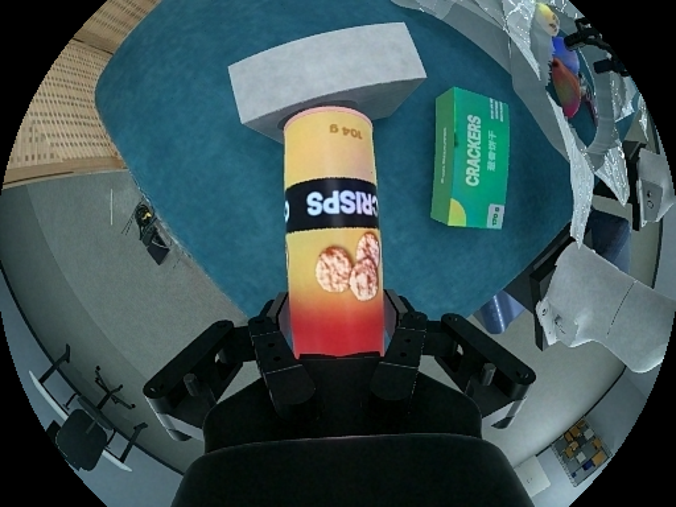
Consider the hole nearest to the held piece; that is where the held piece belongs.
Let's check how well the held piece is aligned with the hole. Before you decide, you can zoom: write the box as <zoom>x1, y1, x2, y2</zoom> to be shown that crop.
<zoom>120, 20, 500, 400</zoom>
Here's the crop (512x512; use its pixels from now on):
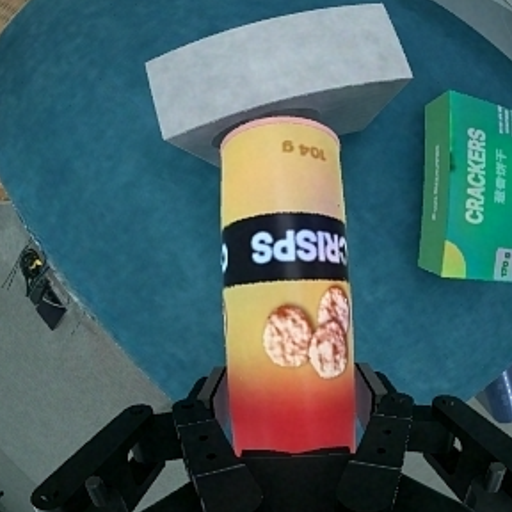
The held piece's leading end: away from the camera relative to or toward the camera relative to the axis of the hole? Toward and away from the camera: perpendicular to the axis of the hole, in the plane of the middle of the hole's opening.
Toward
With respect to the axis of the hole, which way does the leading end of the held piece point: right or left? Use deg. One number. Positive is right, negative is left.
12
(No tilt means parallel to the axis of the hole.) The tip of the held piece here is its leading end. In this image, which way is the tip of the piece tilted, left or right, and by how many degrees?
Right, 12 degrees
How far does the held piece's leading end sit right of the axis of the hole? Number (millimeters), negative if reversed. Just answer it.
4.2
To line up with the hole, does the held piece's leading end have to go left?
Yes
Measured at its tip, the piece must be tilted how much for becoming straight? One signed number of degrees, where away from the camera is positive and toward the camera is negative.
-20°
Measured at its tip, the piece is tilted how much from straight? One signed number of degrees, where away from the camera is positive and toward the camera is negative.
+20°
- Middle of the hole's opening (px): (266, 129)
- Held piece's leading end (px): (280, 149)
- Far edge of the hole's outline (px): (269, 140)
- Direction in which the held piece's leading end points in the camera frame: [-0.05, -1.00, 0.01]
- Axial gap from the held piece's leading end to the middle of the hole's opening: 17.8 mm
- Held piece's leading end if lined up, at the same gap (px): (274, 157)
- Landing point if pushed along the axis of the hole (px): (270, 118)
